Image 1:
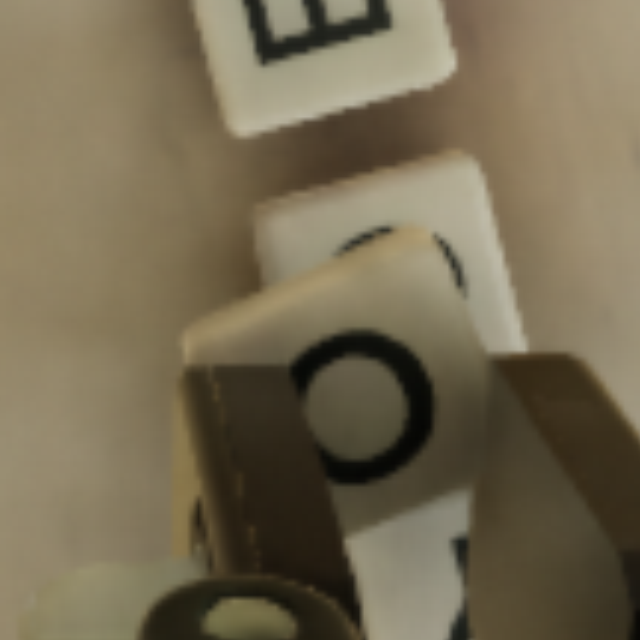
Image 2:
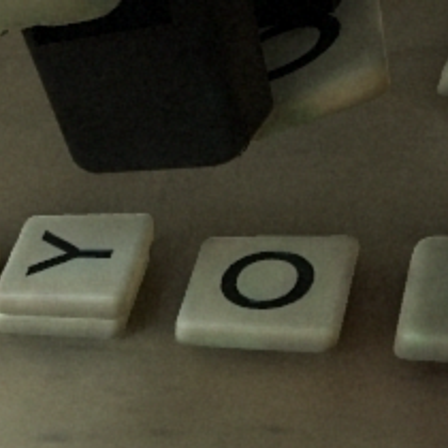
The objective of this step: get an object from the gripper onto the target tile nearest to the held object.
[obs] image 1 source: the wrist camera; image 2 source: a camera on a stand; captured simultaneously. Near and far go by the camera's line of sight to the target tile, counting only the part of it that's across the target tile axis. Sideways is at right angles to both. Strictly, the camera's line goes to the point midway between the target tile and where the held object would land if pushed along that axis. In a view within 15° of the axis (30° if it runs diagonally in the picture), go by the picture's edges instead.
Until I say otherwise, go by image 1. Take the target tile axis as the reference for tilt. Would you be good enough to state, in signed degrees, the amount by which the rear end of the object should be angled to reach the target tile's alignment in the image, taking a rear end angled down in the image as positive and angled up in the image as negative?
-14°

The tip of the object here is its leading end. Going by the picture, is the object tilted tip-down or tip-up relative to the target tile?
tip-up

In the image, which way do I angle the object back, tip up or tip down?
Tip down

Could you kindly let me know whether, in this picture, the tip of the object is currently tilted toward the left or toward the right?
The tip is tilted toward the left.

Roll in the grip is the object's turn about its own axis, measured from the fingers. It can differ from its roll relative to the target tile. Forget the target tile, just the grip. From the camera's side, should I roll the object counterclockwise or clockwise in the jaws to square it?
clockwise

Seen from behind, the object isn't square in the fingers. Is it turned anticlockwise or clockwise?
anticlockwise

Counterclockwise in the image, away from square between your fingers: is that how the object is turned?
Yes

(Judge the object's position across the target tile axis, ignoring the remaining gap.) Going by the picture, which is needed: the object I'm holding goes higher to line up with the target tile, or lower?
higher

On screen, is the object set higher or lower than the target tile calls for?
lower

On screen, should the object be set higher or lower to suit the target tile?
higher

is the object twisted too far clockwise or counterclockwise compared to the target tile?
counterclockwise

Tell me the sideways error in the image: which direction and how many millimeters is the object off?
Left, 5.7 mm

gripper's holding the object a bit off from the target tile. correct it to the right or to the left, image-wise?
to the right
